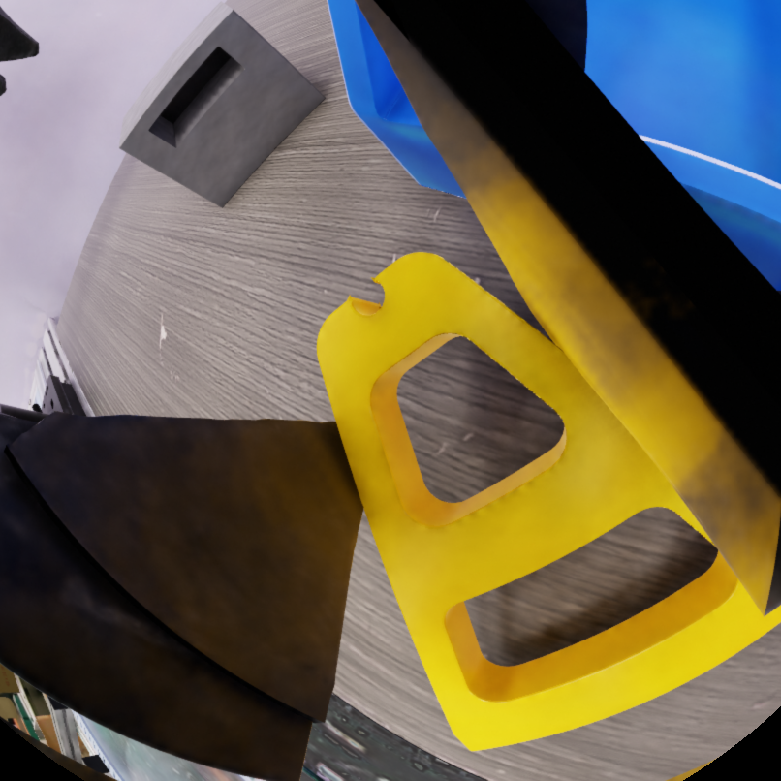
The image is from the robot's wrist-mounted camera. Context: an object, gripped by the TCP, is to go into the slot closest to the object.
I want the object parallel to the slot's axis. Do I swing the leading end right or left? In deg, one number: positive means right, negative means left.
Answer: 1.7

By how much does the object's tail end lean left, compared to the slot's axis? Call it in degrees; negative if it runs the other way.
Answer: -1.7

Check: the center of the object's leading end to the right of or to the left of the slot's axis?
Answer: right

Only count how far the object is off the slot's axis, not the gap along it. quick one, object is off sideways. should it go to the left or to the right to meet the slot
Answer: to the left

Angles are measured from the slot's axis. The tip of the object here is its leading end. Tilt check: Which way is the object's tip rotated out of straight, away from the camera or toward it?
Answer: The tip is rotated 12.8° toward the camera.

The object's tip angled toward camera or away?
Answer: toward

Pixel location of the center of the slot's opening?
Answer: (195,98)

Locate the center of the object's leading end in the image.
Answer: (375,290)

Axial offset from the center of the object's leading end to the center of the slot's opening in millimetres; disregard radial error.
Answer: 156 mm

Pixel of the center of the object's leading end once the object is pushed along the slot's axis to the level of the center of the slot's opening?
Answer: (239,82)

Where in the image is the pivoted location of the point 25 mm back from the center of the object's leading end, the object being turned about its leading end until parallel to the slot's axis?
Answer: (432,376)
